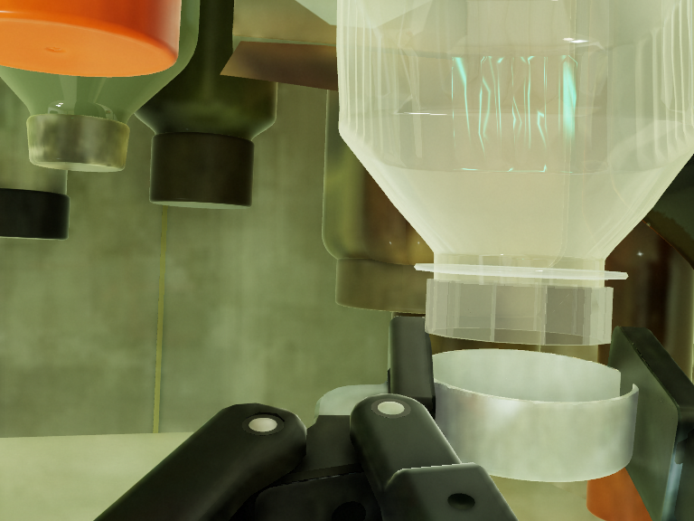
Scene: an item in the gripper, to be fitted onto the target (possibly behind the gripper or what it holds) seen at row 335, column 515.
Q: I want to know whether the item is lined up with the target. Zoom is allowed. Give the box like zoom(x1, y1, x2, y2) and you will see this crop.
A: zoom(334, 161, 694, 521)
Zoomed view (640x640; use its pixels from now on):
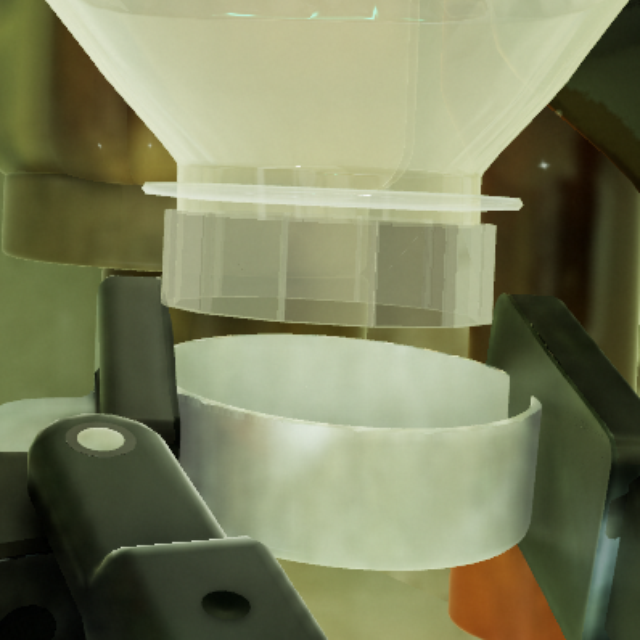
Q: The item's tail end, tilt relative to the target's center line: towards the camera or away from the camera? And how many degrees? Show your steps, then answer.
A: Leading end at [340, 376]
10 mm back along its center line: [334, 468]
If it were straight, that would be at [336, 470]
The difference has a component of 2.0 px away from the camera
At about 1.73 px/mm, that's 2.0 / 1.73 = 1.2 mm
Its tail end leans asin(1.2 / 10) = 7° that way, so its leading end points towards the camera
Answer: Away, 7°
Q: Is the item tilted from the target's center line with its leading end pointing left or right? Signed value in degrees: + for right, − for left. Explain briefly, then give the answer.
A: Leading end at [340, 376]
10 mm back along its center line: [334, 468]
If it were straight, that would be at [336, 470]
The difference has a component of 2.4 px left
At about 9.69 px/mm, that's 2.4 / 9.69 = 0.2 mm
Its tail end leans asin(0.2 / 10) = 1° that way, so its leading end points right
Answer: +1
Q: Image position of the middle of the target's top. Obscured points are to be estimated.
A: [321, 310]
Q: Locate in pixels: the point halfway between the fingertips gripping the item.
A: [318, 362]
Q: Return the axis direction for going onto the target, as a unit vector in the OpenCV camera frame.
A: [0.04, -1.00, 0.00]
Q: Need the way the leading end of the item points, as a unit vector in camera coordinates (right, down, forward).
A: [0.04, -0.99, -0.11]
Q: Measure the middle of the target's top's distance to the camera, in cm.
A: 16.1 cm
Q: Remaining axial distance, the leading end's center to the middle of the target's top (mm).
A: 6.6 mm
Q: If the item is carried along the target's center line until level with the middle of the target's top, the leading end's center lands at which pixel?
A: [343, 313]
